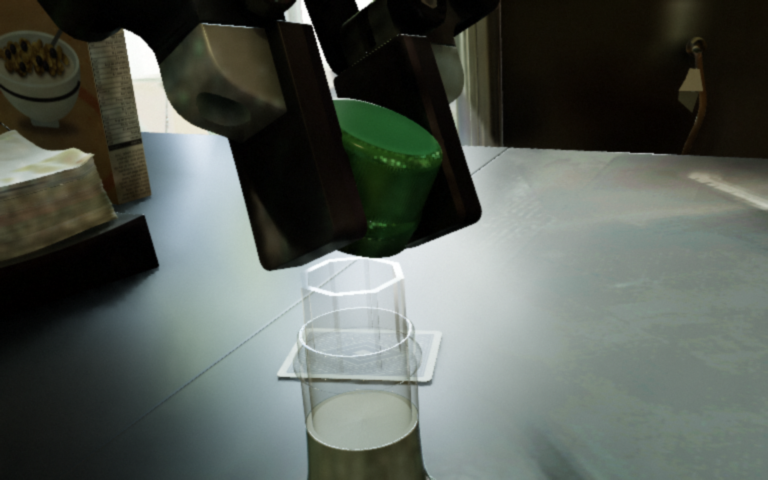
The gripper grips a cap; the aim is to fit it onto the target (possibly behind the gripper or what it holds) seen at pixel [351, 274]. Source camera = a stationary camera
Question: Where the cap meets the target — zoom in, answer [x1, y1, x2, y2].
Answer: [190, 70, 460, 340]
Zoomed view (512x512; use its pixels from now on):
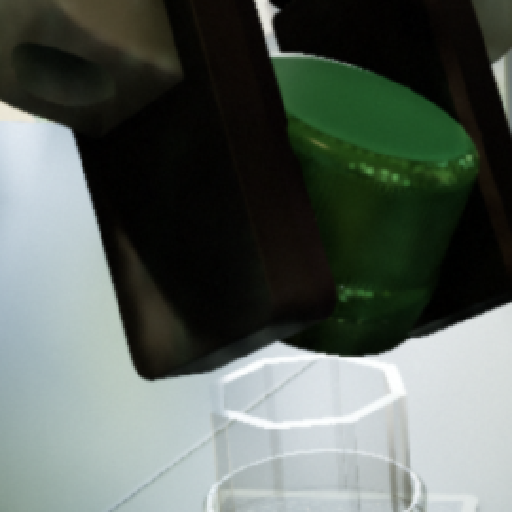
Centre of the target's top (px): [305, 388]
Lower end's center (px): [293, 285]
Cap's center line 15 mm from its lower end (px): [344, 151]
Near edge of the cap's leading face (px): [288, 348]
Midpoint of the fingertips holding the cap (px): [354, 335]
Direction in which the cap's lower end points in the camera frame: [-0.34, 0.83, 0.44]
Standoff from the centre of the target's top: 11 mm
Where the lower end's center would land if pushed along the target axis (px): [301, 388]
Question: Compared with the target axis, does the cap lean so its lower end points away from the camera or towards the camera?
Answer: Away
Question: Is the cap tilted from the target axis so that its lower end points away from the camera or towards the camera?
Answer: Away
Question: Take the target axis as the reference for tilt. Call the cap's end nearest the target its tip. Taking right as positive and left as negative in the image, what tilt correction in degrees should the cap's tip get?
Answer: 22.6°
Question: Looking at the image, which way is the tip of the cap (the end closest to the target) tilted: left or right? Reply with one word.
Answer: left
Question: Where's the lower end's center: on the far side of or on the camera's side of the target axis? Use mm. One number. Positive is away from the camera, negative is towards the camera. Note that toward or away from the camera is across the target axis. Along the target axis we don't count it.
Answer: 0
